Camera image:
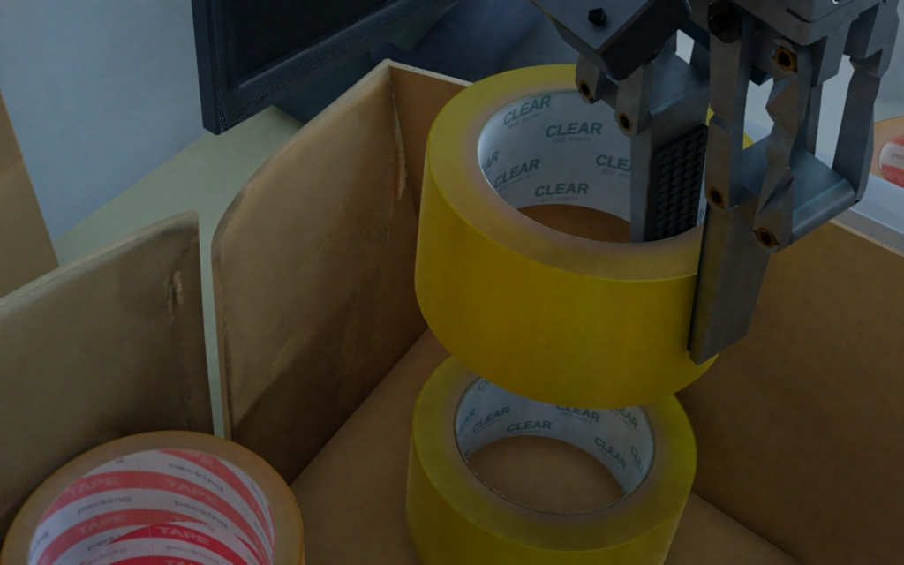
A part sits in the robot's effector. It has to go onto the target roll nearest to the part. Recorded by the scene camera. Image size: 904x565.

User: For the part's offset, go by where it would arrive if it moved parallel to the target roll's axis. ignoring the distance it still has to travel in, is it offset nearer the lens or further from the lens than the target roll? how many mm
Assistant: further from the lens, 1.7 mm
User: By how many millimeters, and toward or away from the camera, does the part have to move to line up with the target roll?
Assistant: 1.7 mm toward the camera.
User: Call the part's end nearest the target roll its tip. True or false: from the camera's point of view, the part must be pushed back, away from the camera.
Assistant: False
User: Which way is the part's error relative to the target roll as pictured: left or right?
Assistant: Left
